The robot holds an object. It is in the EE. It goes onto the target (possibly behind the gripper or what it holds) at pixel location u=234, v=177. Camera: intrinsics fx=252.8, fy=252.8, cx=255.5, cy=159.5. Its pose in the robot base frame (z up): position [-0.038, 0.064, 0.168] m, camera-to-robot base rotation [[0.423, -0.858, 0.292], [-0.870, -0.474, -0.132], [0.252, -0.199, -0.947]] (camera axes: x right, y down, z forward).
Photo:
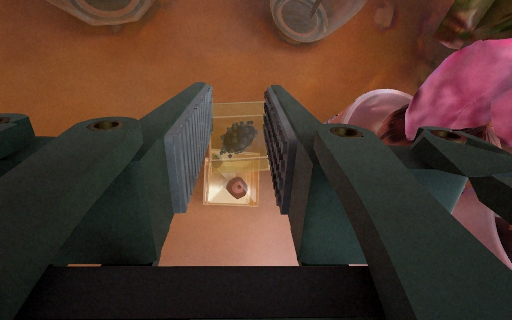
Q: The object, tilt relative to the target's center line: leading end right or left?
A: Right
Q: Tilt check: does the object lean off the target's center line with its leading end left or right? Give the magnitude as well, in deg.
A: Right, 11°
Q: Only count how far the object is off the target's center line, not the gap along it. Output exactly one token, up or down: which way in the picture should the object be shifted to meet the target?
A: down
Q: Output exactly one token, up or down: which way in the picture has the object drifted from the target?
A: up
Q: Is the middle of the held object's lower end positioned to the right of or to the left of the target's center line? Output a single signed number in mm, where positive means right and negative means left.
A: -0.9
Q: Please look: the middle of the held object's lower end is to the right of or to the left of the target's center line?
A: Left
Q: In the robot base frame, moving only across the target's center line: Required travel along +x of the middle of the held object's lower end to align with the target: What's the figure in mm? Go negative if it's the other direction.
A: -13.7
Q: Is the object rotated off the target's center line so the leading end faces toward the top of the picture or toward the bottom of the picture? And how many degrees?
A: Down, 8°
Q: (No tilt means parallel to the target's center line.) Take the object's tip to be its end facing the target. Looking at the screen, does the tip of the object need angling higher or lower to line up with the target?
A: Higher
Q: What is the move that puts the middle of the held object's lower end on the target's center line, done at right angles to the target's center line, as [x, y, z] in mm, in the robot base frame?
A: [-13.7, -7.6, 0.0]
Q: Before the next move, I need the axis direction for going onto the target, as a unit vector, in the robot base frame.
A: [0.00, 0.00, -1.00]
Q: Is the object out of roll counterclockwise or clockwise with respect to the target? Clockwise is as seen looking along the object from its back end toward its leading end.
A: Counterclockwise
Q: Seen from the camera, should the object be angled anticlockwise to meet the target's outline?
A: No
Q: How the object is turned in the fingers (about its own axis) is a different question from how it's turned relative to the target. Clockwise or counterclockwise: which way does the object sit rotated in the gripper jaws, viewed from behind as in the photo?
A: Counterclockwise
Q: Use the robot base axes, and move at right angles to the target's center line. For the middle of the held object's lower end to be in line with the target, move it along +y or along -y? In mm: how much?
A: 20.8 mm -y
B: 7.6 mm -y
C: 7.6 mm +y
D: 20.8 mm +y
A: B
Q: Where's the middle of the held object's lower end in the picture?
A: (238, 143)
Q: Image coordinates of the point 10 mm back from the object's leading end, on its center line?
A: (238, 134)
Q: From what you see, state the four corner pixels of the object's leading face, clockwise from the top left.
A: (209, 117), (264, 114), (270, 170), (210, 174)
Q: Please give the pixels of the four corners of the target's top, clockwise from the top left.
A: (209, 147), (260, 152), (258, 207), (205, 205)
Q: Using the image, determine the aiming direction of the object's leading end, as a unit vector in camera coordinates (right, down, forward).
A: [-0.06, 0.34, 0.94]
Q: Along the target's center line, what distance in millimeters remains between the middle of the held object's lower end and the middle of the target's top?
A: Can't tell exactly when looking along the axis: probably 4 to 20 mm. A side view would settle it.
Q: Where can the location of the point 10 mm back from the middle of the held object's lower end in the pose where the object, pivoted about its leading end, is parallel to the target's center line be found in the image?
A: (242, 137)
